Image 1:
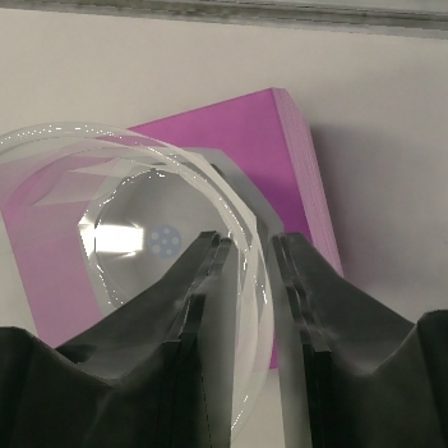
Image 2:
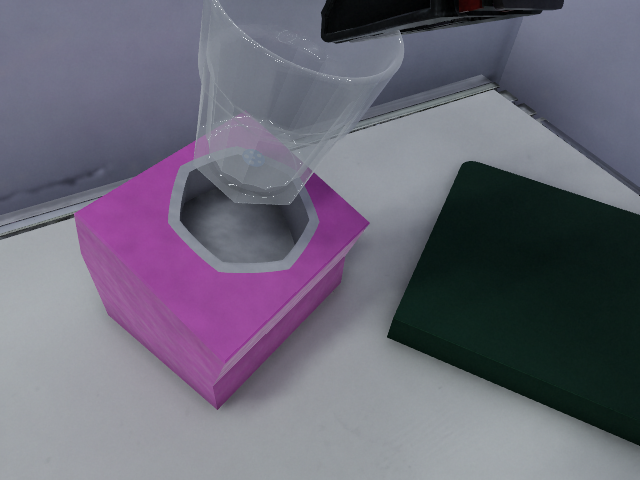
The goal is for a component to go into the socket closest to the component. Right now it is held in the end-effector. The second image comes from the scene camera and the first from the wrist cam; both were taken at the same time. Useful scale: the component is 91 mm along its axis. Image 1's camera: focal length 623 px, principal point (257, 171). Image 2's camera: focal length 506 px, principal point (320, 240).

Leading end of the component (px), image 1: (165, 240)
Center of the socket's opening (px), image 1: (178, 249)
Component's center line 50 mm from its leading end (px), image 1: (126, 275)
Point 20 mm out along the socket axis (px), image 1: (163, 262)
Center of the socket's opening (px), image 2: (245, 207)
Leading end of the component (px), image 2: (252, 159)
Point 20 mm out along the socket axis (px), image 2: (252, 187)
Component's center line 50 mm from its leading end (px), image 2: (281, 87)
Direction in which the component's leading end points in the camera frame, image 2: [-0.36, 0.55, 0.76]
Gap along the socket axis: 30 mm
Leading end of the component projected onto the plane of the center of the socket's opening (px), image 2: (242, 190)
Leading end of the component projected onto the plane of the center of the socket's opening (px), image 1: (188, 224)

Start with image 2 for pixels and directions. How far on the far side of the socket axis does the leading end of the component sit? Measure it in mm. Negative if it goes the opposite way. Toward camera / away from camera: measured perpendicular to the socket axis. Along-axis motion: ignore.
+11

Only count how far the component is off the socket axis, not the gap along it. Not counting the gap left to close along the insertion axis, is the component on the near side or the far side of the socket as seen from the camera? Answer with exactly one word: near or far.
far

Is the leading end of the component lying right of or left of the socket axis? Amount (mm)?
Left, 5 mm

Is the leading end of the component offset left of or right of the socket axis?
Left

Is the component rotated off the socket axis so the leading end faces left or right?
Left

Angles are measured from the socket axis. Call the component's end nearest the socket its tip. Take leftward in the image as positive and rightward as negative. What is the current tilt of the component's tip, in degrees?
2°

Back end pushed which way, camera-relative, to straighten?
Toward the camera.

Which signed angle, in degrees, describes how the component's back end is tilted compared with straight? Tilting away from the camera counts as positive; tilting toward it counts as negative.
+6°
